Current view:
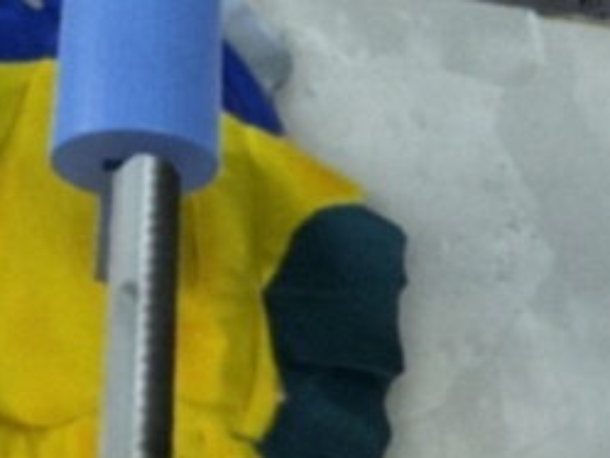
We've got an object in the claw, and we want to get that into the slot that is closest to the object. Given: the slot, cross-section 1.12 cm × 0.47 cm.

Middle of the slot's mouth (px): (134, 167)
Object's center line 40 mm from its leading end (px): (137, 406)
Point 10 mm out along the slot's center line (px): (131, 220)
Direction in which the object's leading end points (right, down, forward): [0.04, -0.92, 0.40]
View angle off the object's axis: 68°
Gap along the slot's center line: 2.2 mm
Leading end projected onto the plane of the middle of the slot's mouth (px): (148, 148)
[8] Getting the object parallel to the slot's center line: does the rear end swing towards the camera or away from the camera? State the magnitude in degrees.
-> Towards, 3°
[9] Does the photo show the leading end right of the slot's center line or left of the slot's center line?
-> Right
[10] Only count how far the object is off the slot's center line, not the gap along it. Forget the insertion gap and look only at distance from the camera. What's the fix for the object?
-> Move it away from the camera.
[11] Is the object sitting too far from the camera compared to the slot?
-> No
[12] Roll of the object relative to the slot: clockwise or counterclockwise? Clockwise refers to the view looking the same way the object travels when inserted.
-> Clockwise
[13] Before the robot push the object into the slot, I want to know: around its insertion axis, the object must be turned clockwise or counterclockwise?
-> Counterclockwise
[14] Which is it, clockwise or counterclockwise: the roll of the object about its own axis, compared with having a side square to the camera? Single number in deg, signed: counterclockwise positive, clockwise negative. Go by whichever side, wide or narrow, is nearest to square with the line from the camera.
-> -20
